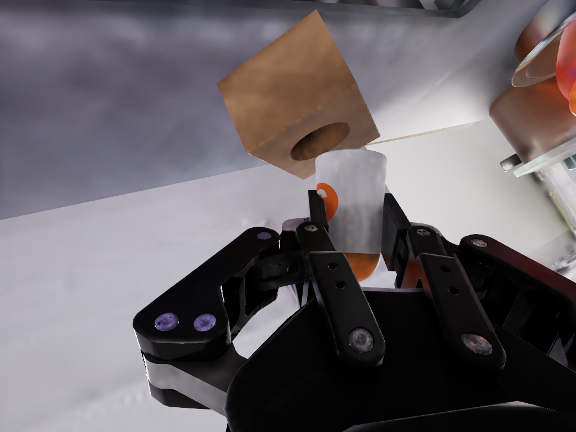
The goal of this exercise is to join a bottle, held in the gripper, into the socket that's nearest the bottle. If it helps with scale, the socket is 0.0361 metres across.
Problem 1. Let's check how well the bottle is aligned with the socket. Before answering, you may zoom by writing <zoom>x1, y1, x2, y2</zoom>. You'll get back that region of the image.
<zoom>230, 20, 490, 280</zoom>
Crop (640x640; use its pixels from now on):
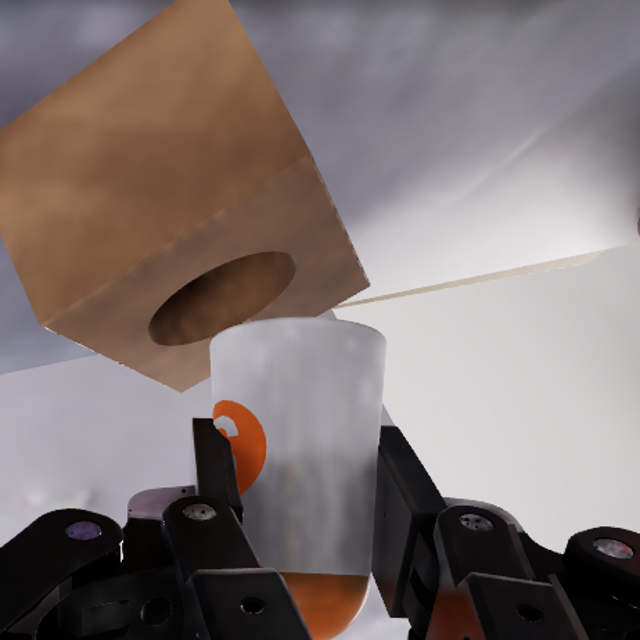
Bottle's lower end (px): (296, 342)
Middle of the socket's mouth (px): (222, 301)
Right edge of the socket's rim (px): (296, 262)
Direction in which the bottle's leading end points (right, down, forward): [0.04, -0.99, 0.12]
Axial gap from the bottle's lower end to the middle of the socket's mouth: 0.0203 m
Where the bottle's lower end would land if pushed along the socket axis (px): (254, 258)
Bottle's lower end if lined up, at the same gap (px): (260, 380)
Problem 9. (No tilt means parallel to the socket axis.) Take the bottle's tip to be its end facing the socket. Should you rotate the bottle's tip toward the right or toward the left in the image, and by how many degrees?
Toward the left, 26°
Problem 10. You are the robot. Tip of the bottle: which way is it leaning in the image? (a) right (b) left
a
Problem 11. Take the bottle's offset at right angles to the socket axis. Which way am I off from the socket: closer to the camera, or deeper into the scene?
Closer to the camera.
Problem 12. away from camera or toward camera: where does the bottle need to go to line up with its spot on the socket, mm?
away from camera, 12.5 mm
